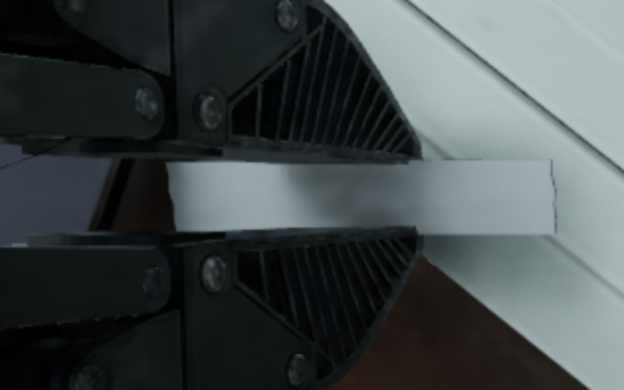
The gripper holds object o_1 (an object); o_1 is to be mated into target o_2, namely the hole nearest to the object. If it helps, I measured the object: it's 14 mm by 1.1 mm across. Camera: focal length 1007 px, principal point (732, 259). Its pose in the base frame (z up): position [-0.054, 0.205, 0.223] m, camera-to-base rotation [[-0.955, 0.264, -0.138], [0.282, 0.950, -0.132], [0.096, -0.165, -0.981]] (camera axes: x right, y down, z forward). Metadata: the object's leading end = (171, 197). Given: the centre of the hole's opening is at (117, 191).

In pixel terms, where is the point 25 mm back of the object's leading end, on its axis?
(295, 197)
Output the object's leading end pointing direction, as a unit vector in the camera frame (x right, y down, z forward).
[-0.99, 0.00, 0.10]
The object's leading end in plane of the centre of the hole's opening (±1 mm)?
No
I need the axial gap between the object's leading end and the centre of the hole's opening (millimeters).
5.2
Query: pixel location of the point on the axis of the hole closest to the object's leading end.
(145, 198)
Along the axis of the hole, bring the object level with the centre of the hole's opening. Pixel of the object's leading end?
(144, 191)
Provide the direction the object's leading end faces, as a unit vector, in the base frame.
[0.93, -0.30, -0.20]
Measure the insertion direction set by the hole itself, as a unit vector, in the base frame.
[0.88, -0.48, 0.00]
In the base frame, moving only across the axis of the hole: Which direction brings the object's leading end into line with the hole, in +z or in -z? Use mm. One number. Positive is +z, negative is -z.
9.0
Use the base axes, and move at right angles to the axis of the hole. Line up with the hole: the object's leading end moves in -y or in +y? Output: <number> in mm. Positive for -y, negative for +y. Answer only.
-1.9
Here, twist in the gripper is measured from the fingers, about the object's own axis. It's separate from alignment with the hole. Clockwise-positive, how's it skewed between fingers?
-11°
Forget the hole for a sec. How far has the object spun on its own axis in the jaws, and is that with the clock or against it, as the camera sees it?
11 degrees against the clock
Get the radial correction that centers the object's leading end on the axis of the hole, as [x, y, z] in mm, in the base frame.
[1.1, 1.9, 9.0]
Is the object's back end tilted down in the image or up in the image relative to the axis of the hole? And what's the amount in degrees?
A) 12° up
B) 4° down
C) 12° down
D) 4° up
A
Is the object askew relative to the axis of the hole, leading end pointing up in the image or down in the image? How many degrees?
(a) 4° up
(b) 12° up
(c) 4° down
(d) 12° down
d
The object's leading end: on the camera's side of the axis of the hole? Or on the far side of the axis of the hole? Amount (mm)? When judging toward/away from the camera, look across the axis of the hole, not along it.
9.2 mm to the far side
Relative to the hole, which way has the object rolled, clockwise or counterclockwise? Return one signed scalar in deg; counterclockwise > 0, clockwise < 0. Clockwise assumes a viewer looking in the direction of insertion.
25
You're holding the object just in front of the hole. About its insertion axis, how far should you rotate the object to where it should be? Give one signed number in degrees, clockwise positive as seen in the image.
+25°
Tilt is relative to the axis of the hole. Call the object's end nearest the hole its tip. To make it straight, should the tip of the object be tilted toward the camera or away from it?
The tip should be tilted 10° toward the camera.
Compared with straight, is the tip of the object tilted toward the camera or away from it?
The tip is tilted 10° away from the camera.
